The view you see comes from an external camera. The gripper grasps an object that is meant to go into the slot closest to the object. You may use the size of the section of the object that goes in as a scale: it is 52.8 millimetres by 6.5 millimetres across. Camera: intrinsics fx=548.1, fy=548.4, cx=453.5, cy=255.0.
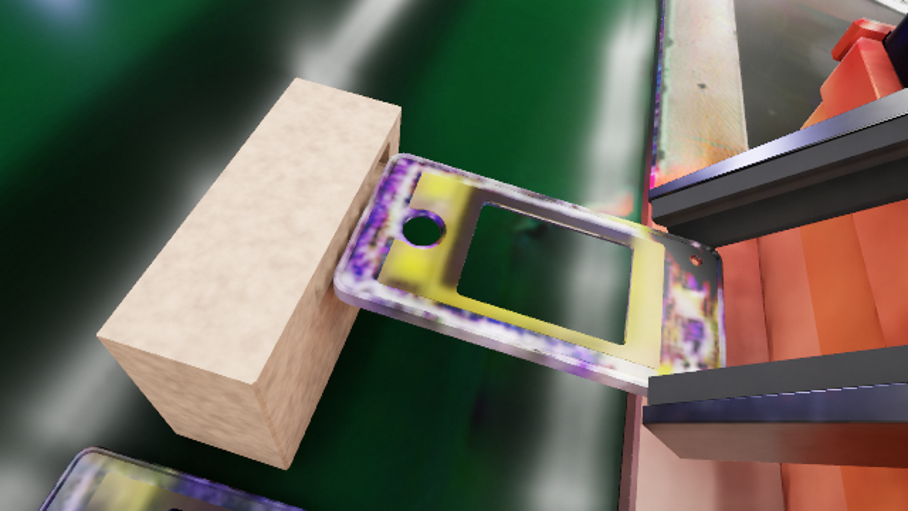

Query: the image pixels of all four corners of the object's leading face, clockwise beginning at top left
[392, 151], [391, 165], [330, 294], [329, 281]
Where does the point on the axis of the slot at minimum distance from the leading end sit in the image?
[366, 220]
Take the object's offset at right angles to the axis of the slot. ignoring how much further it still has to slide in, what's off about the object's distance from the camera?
it's too close
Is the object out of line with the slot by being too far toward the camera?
Yes
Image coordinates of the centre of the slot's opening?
[356, 217]
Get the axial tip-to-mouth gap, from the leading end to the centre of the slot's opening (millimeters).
3 mm
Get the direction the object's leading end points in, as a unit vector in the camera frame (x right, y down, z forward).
[-0.96, -0.29, 0.03]
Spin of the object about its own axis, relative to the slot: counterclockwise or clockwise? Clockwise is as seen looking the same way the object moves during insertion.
counterclockwise
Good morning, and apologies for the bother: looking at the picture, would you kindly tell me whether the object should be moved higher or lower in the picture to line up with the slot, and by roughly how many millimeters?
Lower, by 1 mm
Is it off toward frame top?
Yes
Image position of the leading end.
[363, 217]
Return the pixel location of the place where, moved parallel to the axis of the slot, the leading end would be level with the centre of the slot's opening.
[353, 214]
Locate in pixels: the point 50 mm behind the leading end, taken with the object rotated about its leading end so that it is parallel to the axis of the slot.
[533, 267]
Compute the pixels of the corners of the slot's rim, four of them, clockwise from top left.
[390, 139], [388, 166], [317, 309], [313, 284]
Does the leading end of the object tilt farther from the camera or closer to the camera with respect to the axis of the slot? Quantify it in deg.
closer, 1.6°
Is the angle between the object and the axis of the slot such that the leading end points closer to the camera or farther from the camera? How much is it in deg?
closer, 1.6°
